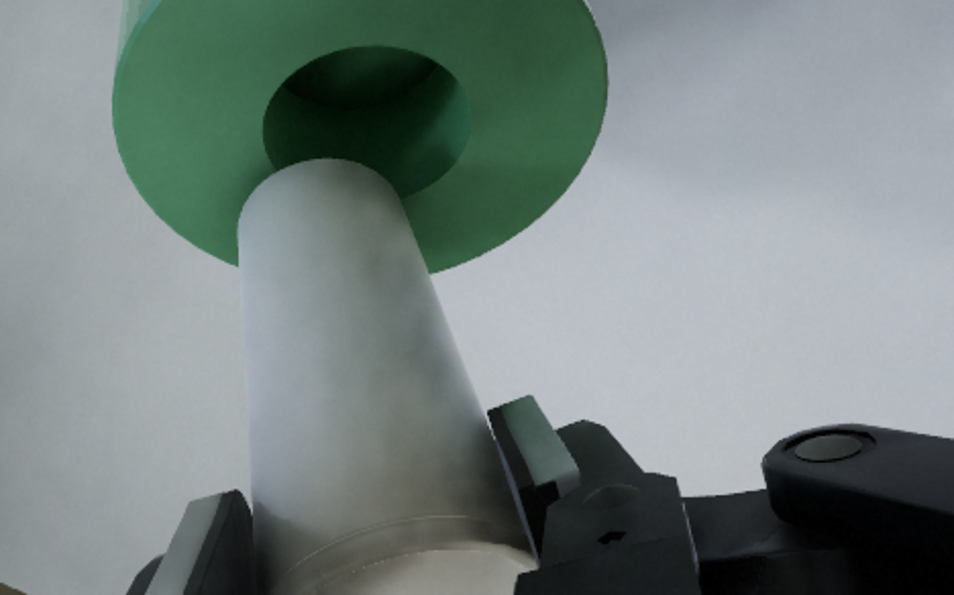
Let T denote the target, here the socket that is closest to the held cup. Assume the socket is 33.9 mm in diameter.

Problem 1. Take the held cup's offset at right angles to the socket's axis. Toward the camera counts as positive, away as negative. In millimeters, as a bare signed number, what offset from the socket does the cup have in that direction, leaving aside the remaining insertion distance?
-17.4
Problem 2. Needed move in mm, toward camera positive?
17.4 mm
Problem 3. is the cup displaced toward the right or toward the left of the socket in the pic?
toward the left
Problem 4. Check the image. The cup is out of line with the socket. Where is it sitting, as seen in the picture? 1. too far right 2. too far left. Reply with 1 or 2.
2
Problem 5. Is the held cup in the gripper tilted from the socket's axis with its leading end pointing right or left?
left
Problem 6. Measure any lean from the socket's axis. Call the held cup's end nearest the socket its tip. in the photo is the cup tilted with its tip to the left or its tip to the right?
left
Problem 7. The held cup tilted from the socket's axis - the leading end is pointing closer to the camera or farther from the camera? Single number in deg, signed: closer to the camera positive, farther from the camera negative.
-8
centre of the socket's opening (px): [368, 131]
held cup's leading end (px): [321, 225]
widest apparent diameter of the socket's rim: 210 px
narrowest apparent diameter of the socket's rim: 157 px
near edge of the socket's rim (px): [360, 46]
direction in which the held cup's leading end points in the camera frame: [-0.22, -0.64, 0.74]
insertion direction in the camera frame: [-0.14, -0.75, 0.64]
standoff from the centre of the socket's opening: 3.2 mm
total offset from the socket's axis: 19.9 mm
